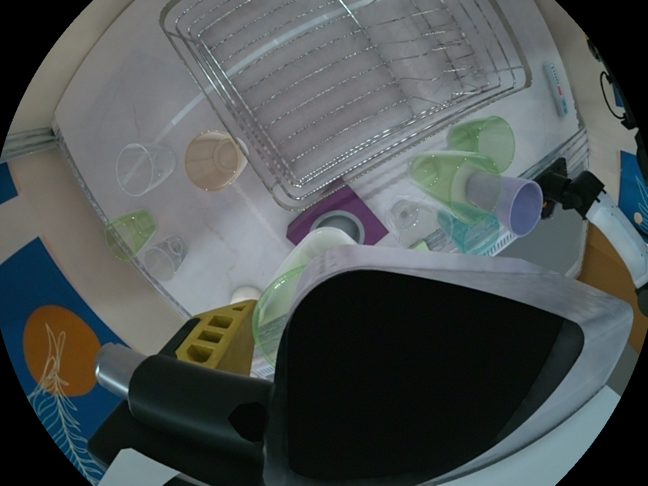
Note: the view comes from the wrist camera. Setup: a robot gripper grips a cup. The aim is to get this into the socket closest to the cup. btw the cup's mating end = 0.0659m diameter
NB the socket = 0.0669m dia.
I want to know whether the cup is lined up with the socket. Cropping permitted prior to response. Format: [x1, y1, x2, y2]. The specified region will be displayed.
[250, 130, 400, 280]
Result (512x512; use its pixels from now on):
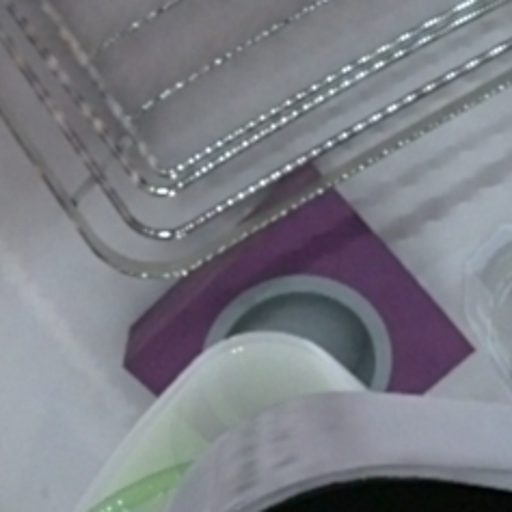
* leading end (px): [264, 424]
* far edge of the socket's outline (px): [313, 434]
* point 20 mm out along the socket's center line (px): [303, 388]
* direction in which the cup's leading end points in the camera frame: [0.00, -0.26, 0.96]
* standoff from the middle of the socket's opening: 81.6 mm
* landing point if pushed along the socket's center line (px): [247, 329]

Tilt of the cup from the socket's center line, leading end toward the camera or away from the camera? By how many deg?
away, 11.1°

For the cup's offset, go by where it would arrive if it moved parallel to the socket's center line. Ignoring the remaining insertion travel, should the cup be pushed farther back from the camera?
Yes.

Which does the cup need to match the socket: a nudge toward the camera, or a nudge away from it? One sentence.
It needs a nudge away from the camera.
